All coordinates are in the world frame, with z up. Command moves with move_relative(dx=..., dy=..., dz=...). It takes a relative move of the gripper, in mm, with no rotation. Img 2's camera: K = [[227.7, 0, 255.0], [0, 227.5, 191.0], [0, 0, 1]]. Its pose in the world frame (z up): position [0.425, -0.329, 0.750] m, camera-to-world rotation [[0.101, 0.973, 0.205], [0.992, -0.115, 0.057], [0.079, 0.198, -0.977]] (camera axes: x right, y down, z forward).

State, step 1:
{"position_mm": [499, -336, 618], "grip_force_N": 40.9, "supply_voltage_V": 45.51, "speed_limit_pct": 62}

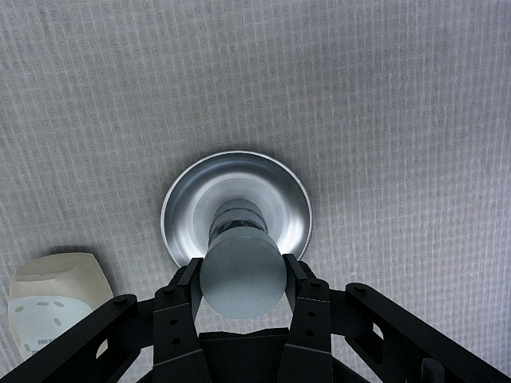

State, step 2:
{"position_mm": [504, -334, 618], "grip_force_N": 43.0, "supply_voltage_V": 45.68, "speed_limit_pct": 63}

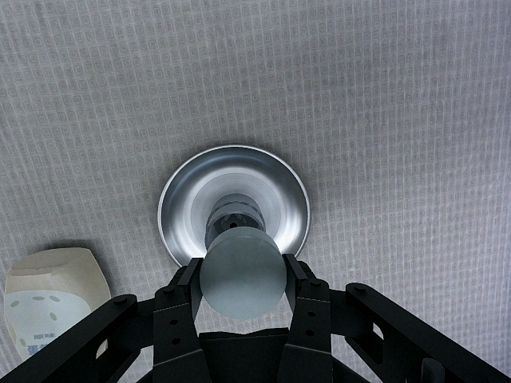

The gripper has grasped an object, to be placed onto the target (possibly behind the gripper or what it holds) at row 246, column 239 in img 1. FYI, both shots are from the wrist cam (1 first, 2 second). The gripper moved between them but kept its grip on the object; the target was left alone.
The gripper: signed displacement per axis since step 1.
[5, 2, 0]
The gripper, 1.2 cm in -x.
move_relative(dx=-12, dy=0, dz=0)
